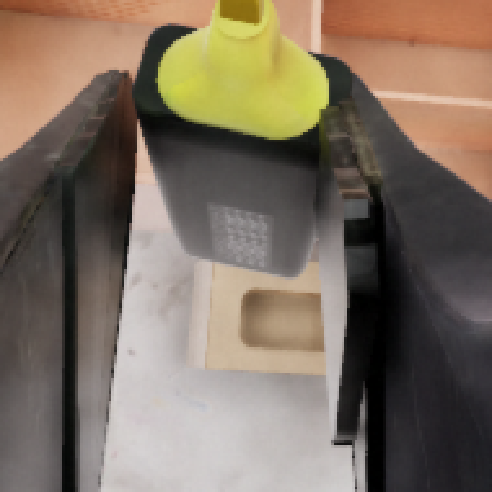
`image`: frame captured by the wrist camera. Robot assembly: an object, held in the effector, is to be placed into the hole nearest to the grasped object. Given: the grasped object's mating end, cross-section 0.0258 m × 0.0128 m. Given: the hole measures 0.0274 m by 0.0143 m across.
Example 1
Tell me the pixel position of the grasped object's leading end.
(246,239)
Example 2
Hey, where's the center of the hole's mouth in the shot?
(293,320)
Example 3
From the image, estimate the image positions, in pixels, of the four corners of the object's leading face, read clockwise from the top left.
(193,197), (314,223), (301,284), (177,256)
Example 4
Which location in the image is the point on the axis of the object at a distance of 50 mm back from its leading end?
(244,148)
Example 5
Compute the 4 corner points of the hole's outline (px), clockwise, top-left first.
(242,287), (345,295), (343,353), (238,346)
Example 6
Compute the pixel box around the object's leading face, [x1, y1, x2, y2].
[177, 197, 314, 284]
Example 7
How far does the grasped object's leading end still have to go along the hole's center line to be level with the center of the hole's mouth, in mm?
Unclear when looking along the axis: probably 46 to 74 mm. A look from the side would settle it.
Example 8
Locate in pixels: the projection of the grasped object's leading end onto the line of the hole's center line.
(369,311)
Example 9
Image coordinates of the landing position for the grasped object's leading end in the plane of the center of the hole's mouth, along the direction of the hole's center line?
(198,265)
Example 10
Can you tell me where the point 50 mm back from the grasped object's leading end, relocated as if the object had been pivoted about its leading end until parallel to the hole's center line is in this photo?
(308,206)
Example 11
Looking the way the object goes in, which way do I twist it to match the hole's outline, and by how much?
Counterclockwise, 10°
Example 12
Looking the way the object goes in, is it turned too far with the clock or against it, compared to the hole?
With it
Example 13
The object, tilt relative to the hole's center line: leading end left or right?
Right
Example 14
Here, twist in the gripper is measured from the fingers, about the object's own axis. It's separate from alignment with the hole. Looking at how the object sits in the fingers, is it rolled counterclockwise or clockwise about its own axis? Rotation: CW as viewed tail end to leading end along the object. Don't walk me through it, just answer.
Clockwise
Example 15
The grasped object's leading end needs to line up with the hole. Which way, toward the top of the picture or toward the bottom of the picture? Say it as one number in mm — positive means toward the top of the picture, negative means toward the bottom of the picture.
-13.1
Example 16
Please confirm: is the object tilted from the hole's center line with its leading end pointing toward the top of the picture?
No
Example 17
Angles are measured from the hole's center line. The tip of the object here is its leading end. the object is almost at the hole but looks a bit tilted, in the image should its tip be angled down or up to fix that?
its tip should be angled up.
